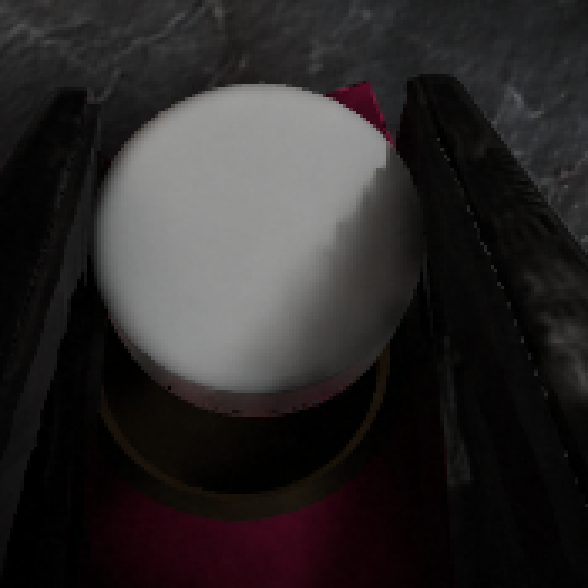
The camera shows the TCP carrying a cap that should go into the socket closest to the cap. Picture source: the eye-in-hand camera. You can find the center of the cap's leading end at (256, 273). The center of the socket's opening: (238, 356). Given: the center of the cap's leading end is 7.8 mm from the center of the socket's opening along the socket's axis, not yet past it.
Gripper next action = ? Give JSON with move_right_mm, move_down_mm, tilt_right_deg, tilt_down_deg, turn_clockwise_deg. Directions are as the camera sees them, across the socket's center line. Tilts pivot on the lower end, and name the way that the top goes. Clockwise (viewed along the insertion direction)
{"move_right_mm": -1.9, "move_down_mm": 8.0, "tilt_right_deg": 0, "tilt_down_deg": 6, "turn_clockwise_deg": 0}
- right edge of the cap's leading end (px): (404, 266)
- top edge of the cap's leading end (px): (253, 139)
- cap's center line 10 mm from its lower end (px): (257, 247)
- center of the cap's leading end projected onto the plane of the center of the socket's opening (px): (255, 284)
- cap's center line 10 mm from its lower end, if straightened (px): (256, 257)
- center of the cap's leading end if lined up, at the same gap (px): (237, 350)
